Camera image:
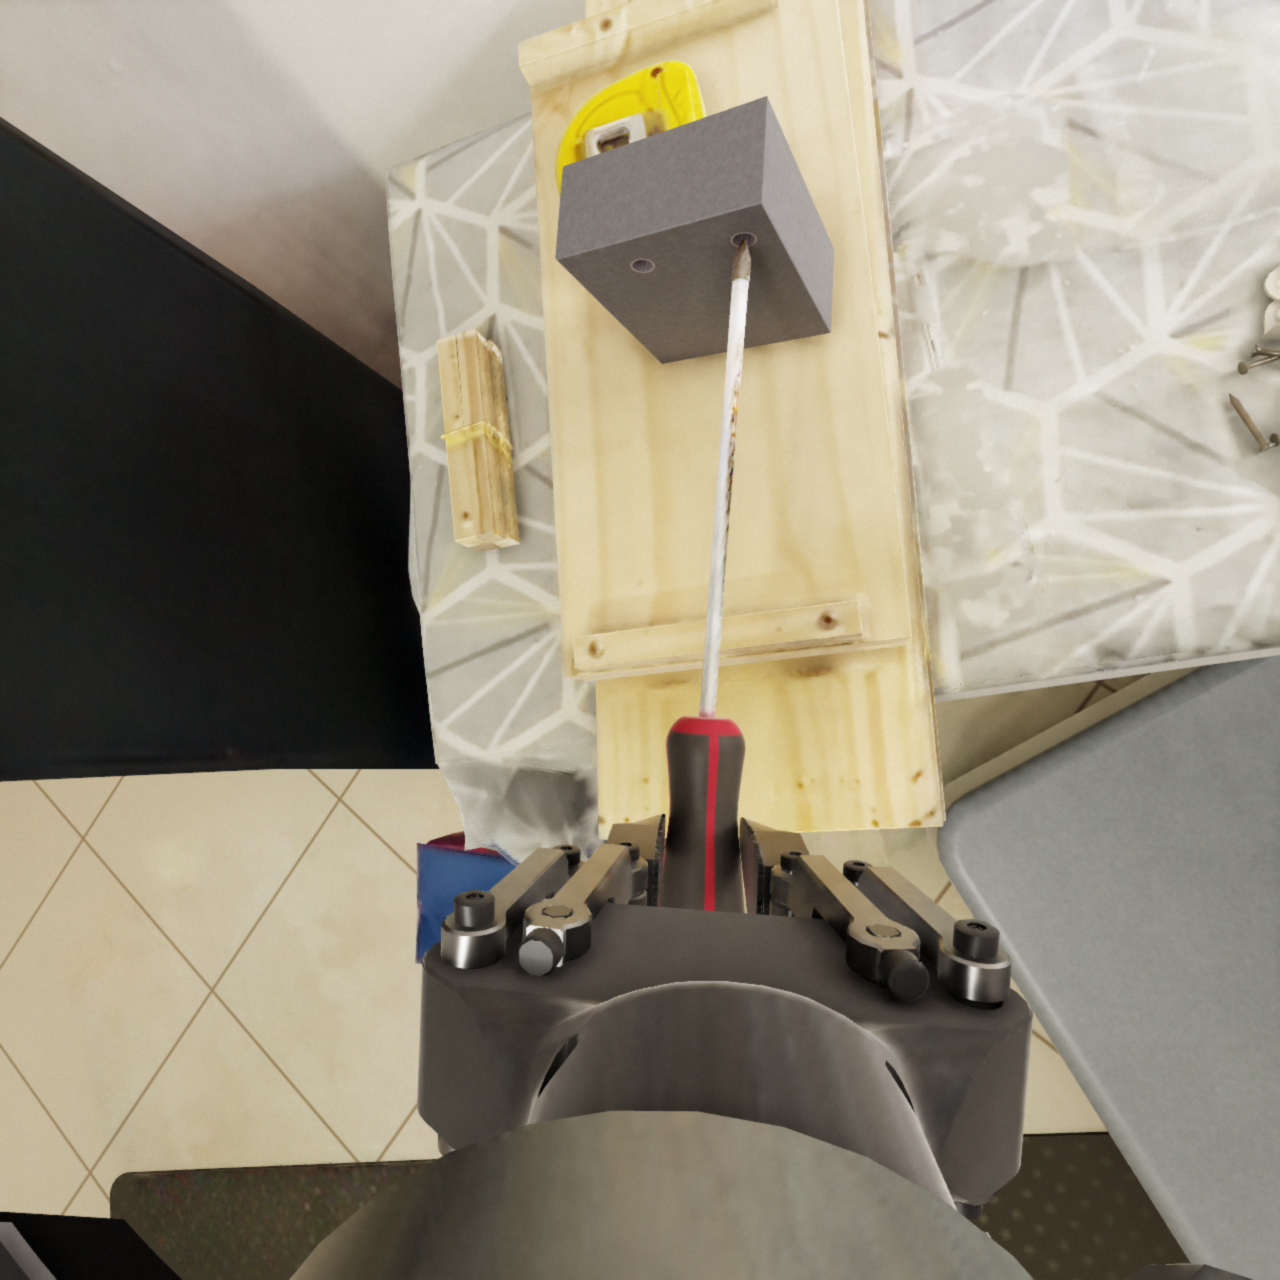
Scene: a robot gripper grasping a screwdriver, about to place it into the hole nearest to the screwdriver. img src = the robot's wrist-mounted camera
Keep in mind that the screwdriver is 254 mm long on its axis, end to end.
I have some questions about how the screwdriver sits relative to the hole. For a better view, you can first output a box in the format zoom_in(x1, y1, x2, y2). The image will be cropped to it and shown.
zoom_in(670, 180, 810, 320)
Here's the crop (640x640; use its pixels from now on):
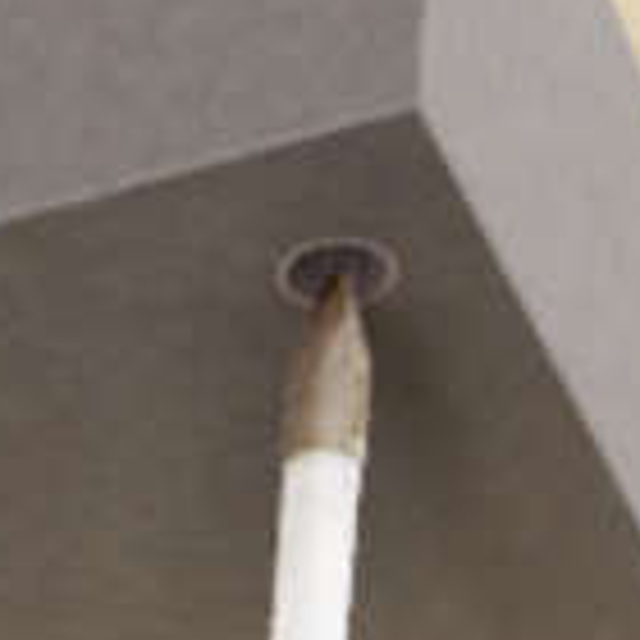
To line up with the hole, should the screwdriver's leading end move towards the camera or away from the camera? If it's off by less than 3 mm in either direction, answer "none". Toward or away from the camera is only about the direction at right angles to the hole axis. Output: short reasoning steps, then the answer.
Leading end at (335, 279), hole at (336, 273)
Gap along the axis ≈ 0.7 mm
Pushed straight in, it lands at (336, 270)
Its miss has a component of 3.9 px towards the camera
Scale that way ≈ 9.5 px/mm
Offset = 3.9 / 9.5 = 0.4 mm
So: none
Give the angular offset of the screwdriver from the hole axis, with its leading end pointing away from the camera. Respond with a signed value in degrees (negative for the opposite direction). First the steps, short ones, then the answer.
If it were straight, the screwdriver would be seen about 56° from end-on
It's seen about 61° from end-on
Its back end leans 61 - 56 = 5° away from the camera, so its leading end points towards the camera
So: -5
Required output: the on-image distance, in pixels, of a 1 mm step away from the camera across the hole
9.5
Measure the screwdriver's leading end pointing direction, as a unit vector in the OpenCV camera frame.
[0.05, -1.00, 0.03]
